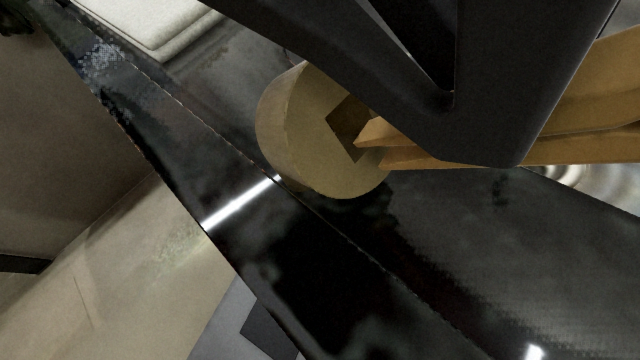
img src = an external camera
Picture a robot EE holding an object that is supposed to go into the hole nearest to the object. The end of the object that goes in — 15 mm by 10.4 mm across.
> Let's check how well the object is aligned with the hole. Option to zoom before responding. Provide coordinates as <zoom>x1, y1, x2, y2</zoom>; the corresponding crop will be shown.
<zoom>290, 40, 480, 230</zoom>
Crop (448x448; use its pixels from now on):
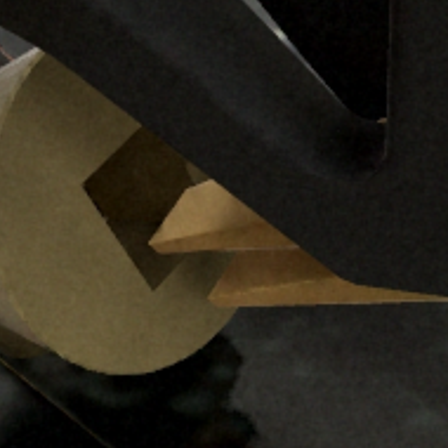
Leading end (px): (202, 248)
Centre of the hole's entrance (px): (154, 205)
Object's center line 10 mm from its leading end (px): (246, 240)
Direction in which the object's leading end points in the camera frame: [-0.34, -0.04, 0.94]
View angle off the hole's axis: 38°
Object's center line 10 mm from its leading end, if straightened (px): (254, 254)
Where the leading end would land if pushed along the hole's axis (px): (176, 246)
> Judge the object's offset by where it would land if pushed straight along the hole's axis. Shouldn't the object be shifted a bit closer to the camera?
Yes
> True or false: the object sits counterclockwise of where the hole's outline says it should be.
True.
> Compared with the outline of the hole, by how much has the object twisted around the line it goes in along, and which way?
Anticlockwise, 8°.
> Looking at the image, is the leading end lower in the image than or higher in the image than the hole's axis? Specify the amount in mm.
Lower, 6 mm
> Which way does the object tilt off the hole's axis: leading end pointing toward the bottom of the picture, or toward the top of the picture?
Down
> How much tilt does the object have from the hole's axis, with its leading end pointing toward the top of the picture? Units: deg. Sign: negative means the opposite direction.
-10
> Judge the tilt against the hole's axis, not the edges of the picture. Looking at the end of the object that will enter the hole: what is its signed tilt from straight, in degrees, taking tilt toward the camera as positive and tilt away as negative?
-9°
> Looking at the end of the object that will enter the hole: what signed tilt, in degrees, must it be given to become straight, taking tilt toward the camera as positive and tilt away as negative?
9°
